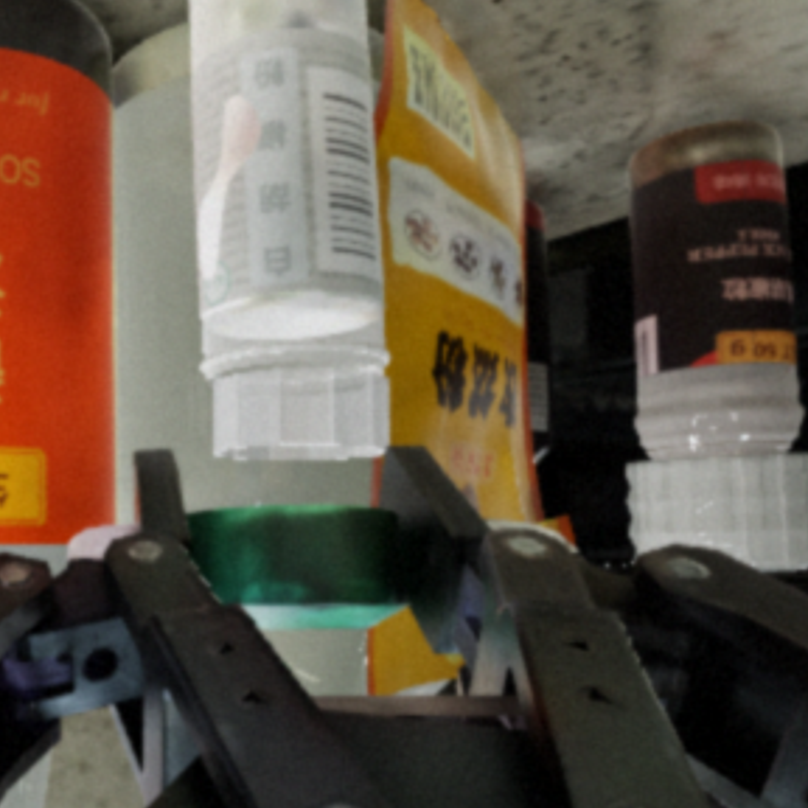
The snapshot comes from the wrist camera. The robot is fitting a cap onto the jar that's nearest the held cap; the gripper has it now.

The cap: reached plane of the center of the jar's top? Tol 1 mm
no
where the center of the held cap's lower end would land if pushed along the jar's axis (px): (278, 442)
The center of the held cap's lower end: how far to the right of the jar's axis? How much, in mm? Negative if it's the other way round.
-3.6
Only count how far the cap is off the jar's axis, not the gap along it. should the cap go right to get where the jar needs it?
yes
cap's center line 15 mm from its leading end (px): (283, 600)
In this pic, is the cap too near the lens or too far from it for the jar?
Too near
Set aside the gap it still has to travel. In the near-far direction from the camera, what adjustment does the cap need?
Move it farther from the camera.
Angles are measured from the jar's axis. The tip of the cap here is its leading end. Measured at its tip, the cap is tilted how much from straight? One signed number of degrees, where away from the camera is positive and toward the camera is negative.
+4°
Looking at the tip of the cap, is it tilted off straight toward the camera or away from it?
Away
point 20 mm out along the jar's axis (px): (300, 550)
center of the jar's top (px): (297, 453)
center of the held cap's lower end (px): (280, 517)
